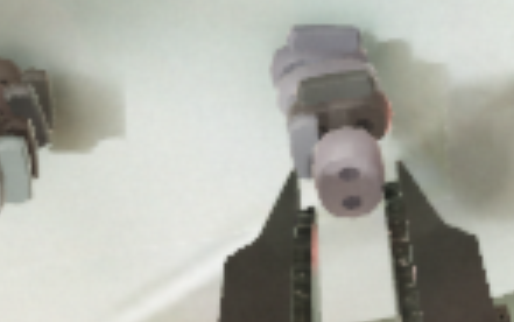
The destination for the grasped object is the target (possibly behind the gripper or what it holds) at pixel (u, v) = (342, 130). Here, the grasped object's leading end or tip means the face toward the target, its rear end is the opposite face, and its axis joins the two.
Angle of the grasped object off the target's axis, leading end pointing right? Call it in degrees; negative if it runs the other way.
7
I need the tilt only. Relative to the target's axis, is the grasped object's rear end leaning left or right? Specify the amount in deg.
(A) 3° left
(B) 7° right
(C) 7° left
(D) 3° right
C
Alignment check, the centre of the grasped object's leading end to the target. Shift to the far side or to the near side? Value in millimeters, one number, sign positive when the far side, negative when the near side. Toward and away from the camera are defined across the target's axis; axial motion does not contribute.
0.0
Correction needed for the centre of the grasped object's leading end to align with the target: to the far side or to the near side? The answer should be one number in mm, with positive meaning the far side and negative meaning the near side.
0.0
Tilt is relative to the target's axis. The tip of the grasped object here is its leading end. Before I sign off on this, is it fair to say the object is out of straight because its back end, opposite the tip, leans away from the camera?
Yes
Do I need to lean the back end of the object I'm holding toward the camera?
Yes.
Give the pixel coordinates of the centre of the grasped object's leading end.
(348, 159)
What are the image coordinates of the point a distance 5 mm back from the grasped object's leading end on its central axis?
(349, 179)
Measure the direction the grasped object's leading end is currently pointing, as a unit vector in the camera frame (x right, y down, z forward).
[-0.08, -0.66, 0.74]
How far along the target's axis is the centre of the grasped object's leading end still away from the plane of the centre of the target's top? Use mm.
8.8 mm
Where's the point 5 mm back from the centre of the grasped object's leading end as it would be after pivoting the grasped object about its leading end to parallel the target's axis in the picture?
(352, 176)
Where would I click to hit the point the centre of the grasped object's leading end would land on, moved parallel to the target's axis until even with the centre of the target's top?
(341, 130)
